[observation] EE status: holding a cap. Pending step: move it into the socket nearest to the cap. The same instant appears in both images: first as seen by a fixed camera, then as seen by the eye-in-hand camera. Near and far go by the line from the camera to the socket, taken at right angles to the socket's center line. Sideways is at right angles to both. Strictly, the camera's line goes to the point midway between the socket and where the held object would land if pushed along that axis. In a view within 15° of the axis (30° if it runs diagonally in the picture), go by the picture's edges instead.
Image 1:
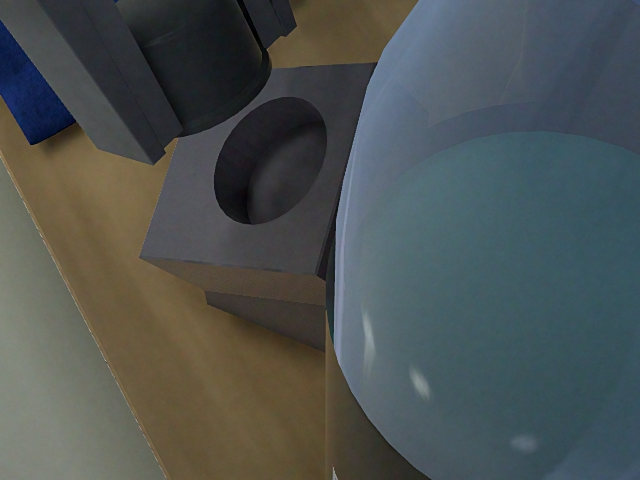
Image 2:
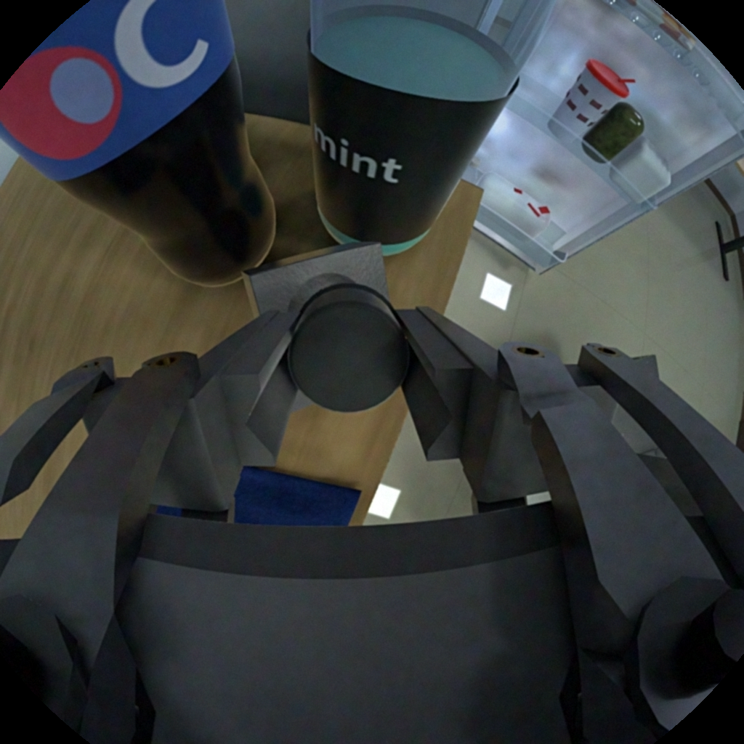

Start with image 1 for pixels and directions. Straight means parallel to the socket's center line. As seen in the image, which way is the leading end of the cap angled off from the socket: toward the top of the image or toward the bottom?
bottom
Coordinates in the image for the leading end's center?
(203,89)
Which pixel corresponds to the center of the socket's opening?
(268,159)
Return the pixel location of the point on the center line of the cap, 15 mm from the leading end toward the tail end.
(177,41)
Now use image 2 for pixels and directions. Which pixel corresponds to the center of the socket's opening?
(329,316)
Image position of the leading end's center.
(347,335)
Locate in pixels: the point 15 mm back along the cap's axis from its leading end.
(348,349)
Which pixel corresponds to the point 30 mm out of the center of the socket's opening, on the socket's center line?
(358,332)
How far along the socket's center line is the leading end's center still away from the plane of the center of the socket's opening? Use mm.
31.8 mm
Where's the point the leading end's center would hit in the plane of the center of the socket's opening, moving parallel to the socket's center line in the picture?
(318,317)
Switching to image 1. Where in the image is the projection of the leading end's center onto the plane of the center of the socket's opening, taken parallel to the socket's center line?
(276,142)
